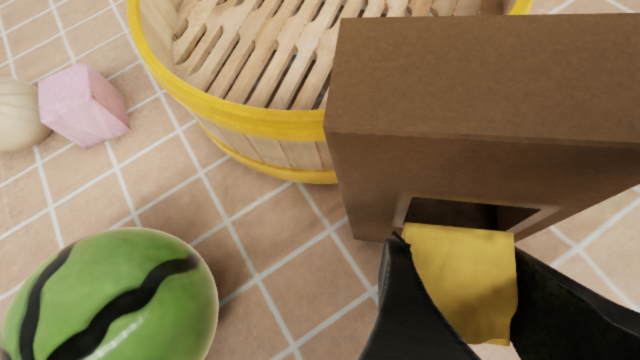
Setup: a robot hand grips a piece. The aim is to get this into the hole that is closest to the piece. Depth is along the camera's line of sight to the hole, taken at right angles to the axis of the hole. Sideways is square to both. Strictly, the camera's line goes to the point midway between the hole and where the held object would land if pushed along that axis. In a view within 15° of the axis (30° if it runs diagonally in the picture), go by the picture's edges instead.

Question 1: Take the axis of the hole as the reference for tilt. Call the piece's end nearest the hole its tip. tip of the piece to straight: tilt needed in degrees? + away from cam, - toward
+4°

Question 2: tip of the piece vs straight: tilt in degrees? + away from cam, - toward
-4°

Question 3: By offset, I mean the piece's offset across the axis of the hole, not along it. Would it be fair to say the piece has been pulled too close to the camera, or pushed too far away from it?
pushed

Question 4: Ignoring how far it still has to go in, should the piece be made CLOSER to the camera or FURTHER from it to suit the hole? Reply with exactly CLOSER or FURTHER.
CLOSER

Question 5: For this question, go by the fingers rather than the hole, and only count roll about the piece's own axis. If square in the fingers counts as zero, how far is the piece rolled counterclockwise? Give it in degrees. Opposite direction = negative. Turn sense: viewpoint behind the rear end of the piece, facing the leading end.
13

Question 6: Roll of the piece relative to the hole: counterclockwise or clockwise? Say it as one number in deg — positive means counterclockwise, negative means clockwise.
2

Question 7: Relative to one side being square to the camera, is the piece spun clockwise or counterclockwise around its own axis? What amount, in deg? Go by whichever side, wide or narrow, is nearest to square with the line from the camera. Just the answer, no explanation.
9° clockwise
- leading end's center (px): [448, 234]
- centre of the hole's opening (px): [459, 218]
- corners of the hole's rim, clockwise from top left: [412, 196], [543, 208], [497, 236], [402, 225]
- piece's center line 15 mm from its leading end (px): [447, 275]
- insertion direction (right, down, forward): [0.15, -0.92, 0.35]
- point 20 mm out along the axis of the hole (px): [460, 277]
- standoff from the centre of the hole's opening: 3 mm
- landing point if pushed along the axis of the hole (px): [448, 225]
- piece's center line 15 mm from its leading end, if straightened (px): [448, 275]
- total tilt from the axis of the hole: 4°
